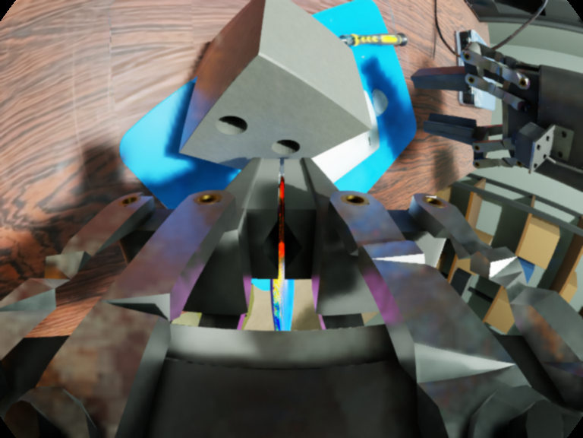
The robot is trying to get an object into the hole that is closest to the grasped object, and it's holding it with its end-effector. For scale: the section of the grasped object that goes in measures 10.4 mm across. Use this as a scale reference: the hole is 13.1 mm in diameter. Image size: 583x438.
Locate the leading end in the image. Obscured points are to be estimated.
[282, 176]

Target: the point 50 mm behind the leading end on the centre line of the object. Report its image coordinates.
[282, 286]

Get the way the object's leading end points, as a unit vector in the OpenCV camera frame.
[0.00, -1.00, -0.08]

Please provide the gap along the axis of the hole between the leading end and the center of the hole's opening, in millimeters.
14.6 mm

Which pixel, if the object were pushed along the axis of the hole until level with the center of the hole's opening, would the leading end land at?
[282, 148]

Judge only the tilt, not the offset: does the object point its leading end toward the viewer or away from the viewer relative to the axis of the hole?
Toward

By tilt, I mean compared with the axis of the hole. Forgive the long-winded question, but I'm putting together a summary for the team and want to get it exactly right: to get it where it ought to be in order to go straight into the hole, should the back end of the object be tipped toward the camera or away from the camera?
Toward
